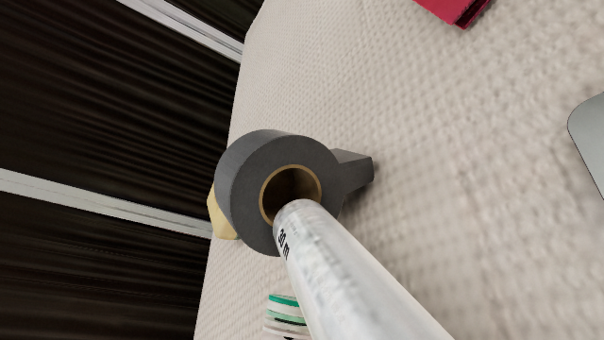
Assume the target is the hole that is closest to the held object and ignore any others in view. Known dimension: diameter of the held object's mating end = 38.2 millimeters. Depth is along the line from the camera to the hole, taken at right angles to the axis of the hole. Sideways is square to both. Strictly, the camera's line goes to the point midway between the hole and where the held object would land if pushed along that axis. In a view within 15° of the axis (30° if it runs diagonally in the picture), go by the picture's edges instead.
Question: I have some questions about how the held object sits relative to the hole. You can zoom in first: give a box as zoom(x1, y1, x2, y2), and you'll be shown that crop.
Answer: zoom(220, 40, 520, 340)
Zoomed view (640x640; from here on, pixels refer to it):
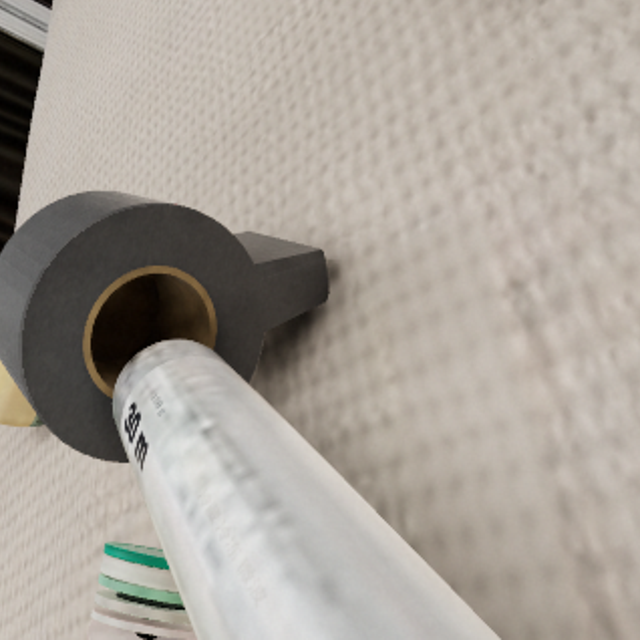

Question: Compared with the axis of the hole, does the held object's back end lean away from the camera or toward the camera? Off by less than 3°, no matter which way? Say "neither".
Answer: Toward

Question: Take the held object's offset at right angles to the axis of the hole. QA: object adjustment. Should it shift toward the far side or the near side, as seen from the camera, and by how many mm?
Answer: Near side, 14.6 mm

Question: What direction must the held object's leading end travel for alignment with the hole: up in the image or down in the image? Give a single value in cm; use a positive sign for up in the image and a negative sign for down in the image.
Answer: 1.08

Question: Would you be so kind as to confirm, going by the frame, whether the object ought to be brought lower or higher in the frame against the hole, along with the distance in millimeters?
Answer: Higher, 10.8 mm

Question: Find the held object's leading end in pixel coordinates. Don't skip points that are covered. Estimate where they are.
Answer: (172, 396)

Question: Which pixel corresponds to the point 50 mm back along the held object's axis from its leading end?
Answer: (224, 477)

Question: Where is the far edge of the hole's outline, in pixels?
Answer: (196, 370)

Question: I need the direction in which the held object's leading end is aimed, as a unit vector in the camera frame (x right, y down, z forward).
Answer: [-0.25, -0.21, 0.95]

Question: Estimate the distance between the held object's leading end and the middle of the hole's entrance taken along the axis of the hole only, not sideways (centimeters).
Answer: 0.51 cm

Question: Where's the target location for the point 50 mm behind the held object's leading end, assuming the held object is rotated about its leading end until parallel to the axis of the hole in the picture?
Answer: (262, 469)

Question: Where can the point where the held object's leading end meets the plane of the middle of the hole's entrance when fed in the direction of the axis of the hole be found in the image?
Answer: (165, 391)
